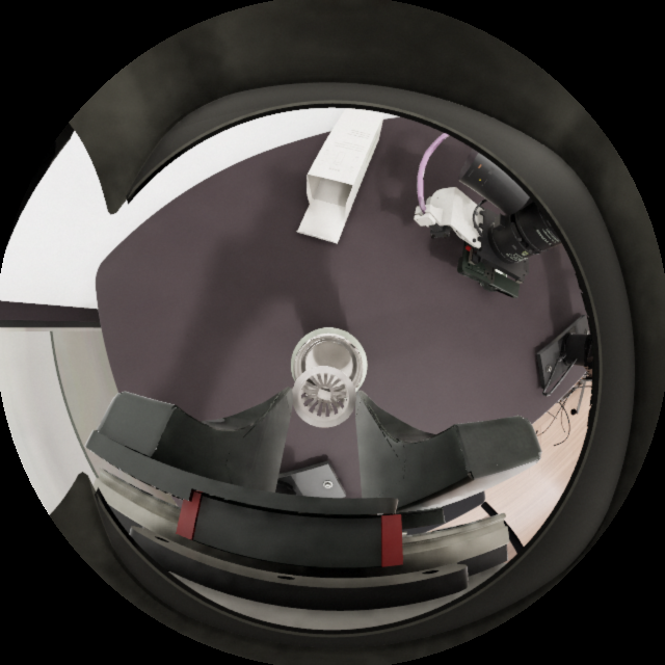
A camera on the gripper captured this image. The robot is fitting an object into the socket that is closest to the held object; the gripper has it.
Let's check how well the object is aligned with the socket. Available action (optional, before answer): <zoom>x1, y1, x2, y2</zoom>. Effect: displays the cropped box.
<zoom>270, 310, 460, 500</zoom>
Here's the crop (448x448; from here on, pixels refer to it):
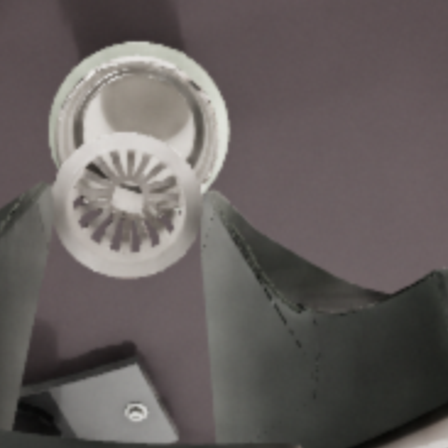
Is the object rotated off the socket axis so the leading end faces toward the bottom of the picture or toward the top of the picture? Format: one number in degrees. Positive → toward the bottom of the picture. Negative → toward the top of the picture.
+1
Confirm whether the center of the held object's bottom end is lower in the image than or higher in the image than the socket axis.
lower
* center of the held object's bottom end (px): [129, 193]
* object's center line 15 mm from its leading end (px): [126, 206]
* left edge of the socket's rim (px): [57, 140]
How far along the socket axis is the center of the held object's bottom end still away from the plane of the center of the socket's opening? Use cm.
Hard to tell from nearly end-on: probably 0.00 to 1.30 cm. A look from the side would help.
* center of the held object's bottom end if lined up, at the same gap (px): [136, 142]
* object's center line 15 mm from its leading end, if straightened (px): [126, 207]
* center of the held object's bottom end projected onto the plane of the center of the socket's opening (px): [129, 192]
